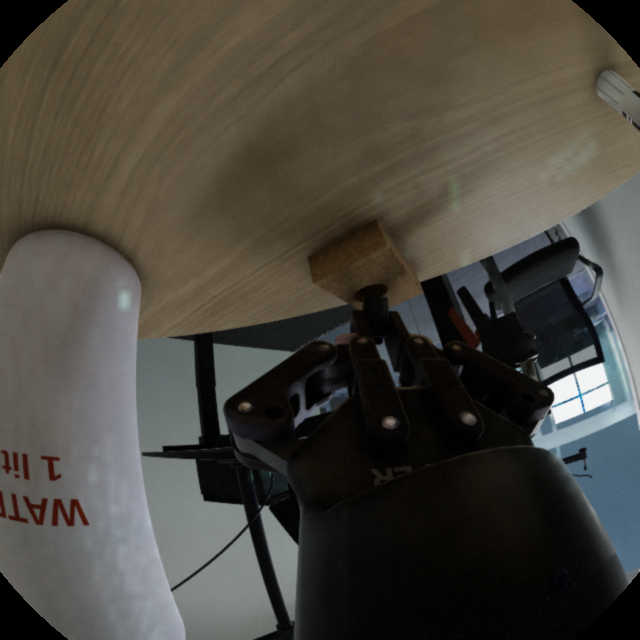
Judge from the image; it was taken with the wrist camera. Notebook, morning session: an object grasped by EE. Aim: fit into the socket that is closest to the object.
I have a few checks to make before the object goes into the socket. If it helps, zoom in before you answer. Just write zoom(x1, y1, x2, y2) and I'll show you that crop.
zoom(320, 250, 420, 350)
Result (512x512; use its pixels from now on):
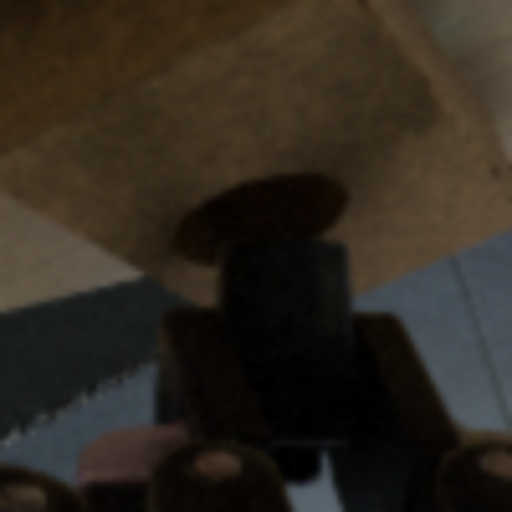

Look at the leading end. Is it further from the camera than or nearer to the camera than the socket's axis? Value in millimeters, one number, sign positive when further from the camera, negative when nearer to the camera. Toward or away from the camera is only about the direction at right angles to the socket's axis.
-3.6

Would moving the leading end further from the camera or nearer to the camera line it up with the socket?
Further

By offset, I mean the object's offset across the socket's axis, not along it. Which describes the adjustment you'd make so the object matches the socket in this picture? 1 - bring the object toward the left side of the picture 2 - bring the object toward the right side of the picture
1

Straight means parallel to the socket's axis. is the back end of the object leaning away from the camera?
yes

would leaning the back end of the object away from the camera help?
no
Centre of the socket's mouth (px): [260, 222]
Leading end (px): [283, 243]
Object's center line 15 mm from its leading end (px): [282, 369]
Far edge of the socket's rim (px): [272, 258]
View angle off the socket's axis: 65°
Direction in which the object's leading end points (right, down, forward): [0.01, -1.00, -0.02]
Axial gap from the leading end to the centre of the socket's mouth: 5.3 mm
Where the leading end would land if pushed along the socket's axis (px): [271, 205]
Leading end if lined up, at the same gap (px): [272, 259]
